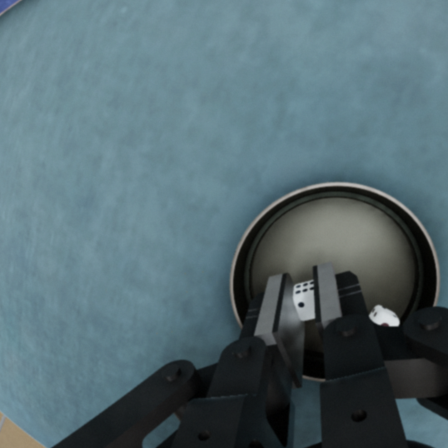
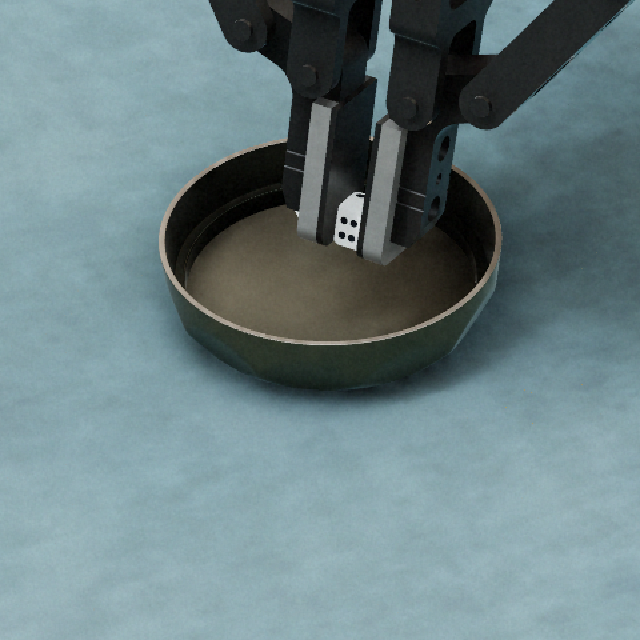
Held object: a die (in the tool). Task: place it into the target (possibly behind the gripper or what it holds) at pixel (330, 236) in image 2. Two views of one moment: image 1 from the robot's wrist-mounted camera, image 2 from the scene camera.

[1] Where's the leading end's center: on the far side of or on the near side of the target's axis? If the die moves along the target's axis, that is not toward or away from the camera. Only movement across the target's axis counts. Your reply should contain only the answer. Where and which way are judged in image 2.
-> near side
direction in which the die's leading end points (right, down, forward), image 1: [0.02, -0.22, 0.98]
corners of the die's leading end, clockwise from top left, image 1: (291, 283), (319, 276), (327, 300), (300, 306)

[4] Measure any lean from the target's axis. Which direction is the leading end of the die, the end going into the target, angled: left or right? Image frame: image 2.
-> left

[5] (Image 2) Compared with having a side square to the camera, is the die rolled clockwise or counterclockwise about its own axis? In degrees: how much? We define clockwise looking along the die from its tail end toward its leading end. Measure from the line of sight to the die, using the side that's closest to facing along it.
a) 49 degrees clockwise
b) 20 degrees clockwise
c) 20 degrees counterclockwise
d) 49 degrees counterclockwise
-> b
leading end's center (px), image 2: (358, 243)
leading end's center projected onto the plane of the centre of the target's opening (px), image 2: (359, 255)

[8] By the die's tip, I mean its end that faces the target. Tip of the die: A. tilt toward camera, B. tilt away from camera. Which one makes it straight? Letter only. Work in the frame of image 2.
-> B

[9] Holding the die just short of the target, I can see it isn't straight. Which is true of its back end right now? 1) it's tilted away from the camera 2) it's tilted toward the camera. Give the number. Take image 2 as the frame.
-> 1
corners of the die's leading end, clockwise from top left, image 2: (329, 244), (347, 228), (388, 241), (369, 258)
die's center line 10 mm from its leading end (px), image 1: (309, 306)
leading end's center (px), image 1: (309, 292)
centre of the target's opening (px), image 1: (336, 290)
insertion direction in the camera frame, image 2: [0.01, 0.77, 0.64]
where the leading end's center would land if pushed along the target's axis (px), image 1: (310, 289)
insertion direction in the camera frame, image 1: [0.04, 0.02, 1.00]

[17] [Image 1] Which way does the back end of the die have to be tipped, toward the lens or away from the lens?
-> Toward the lens
